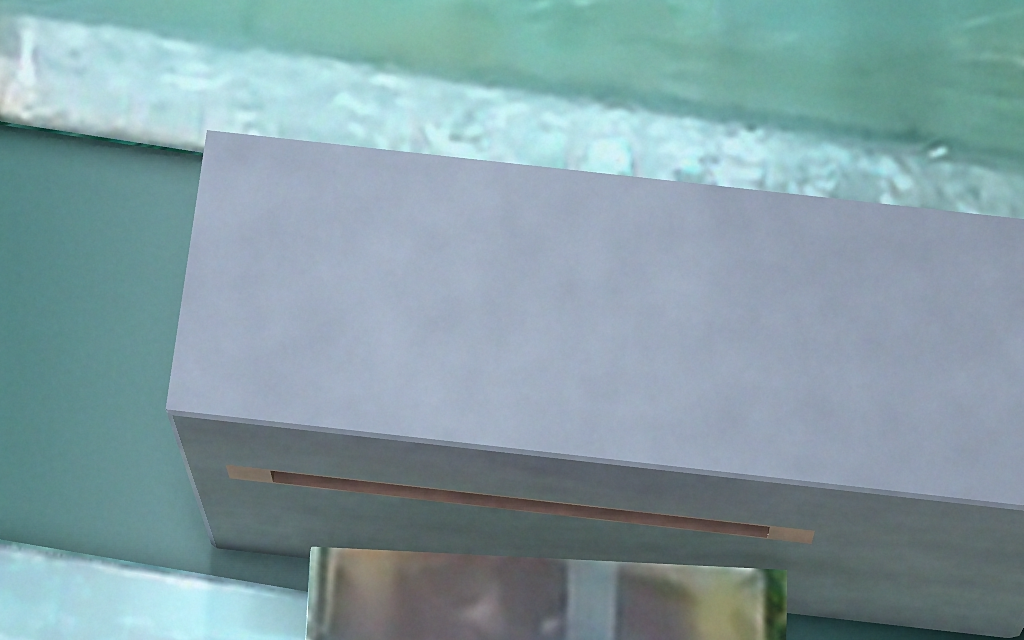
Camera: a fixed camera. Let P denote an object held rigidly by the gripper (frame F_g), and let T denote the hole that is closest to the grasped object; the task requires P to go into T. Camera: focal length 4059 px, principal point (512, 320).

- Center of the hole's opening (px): (519, 504)
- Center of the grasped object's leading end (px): (549, 556)
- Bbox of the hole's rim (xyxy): [270, 470, 769, 537]
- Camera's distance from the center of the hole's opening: 59.6 cm
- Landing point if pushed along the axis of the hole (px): (555, 504)

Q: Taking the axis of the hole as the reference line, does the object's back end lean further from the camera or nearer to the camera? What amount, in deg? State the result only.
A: 3° nearer

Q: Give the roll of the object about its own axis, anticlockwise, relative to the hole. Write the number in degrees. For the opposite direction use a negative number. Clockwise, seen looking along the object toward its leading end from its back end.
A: -7

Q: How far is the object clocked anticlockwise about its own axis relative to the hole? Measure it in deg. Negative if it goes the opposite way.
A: -7

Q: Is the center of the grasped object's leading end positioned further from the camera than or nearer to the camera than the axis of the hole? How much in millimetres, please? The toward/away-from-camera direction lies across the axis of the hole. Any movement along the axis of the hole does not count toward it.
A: 2.4 mm nearer

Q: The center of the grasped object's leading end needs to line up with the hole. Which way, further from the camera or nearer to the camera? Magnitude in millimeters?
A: 2.4 mm further
